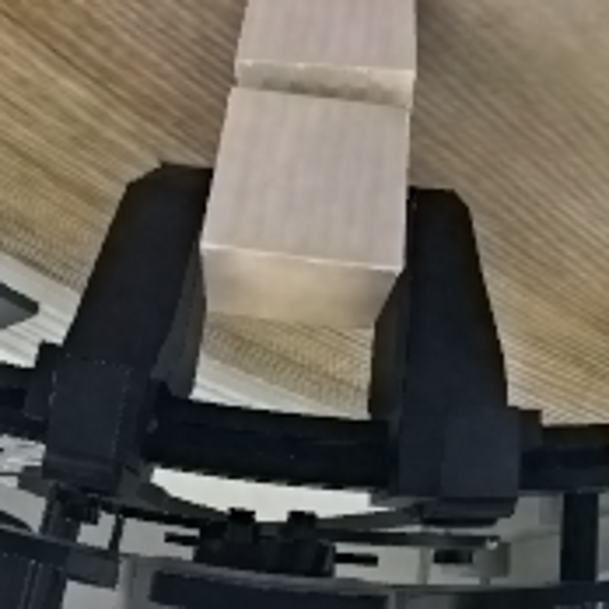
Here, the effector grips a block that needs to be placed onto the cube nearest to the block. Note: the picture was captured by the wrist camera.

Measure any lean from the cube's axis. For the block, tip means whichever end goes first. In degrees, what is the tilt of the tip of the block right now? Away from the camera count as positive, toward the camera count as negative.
-7°

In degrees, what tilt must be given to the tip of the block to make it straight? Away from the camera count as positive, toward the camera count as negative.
+7°

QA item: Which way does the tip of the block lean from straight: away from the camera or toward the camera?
The tip leans 7° toward the camera.

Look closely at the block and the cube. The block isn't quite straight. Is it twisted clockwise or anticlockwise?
clockwise

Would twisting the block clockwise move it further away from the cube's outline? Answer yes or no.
Yes

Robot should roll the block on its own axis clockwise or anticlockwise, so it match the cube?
anticlockwise

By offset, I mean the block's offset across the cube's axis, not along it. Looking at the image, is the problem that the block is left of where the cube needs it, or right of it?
It's left of it.

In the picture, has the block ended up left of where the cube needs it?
Yes

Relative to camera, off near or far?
Far

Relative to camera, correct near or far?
Near
